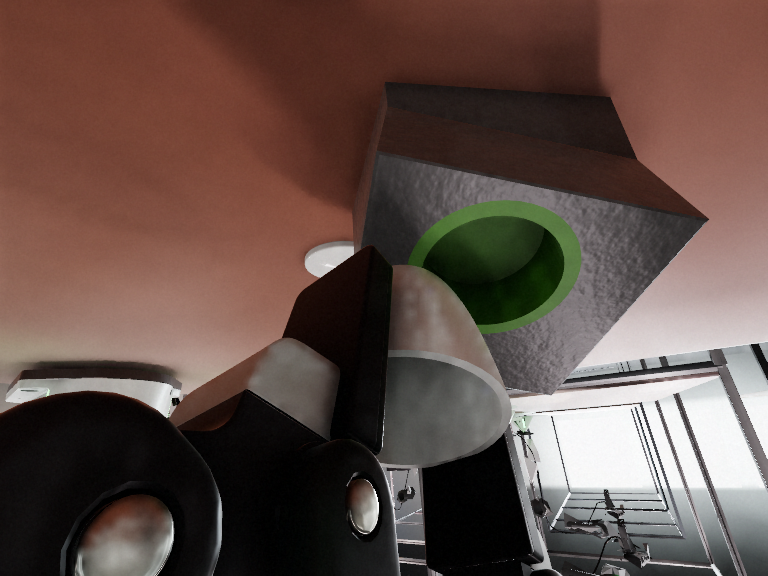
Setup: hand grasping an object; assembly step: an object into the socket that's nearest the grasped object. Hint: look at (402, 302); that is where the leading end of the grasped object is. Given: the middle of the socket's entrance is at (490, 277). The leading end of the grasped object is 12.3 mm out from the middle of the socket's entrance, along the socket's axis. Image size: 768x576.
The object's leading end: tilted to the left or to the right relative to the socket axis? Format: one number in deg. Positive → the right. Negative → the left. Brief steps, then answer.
Leading end at (402, 302)
30 mm back along its center line: (402, 394)
If it were straight, that would be at (397, 396)
The difference has a component of 5.7 px to the right
At about 4.54 px/mm, that's 5.7 / 4.54 = 1.3 mm
Its rear end leans asin(1.3 / 30) = 2° that way, so its leading end points to the left
=> -2

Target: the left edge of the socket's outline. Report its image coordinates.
(421, 283)

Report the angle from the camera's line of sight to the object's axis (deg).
41

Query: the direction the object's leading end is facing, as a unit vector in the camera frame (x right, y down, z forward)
[0.04, -0.63, 0.78]

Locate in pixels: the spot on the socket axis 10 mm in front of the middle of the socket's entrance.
(495, 299)

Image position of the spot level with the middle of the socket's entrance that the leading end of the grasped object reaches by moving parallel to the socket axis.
(403, 275)
